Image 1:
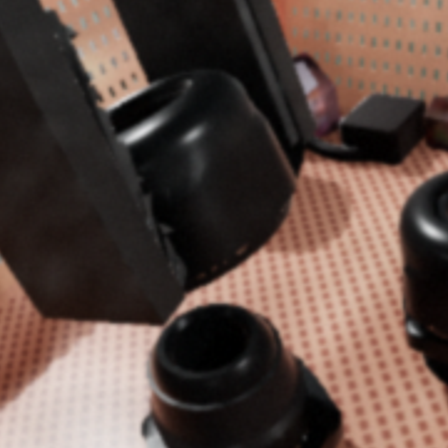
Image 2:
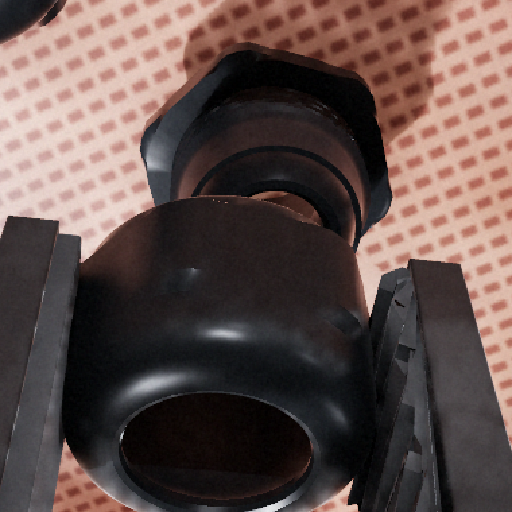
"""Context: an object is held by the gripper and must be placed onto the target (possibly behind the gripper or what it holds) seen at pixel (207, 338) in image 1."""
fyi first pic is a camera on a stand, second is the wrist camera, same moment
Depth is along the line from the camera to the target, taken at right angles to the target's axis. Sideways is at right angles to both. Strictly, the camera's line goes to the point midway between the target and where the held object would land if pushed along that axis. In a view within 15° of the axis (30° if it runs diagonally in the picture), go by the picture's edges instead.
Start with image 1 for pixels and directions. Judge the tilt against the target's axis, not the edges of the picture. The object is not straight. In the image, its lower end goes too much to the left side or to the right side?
right
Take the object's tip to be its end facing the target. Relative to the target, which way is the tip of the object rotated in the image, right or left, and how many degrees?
Right, 12.2 degrees
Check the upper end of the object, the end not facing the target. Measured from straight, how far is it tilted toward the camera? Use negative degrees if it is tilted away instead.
-11.1°
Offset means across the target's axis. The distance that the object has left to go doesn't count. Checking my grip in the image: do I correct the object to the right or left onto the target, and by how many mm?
Left, 5 mm
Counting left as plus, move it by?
5 mm
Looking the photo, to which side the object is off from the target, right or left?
Right
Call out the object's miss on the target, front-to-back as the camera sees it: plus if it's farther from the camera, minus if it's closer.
+6 mm
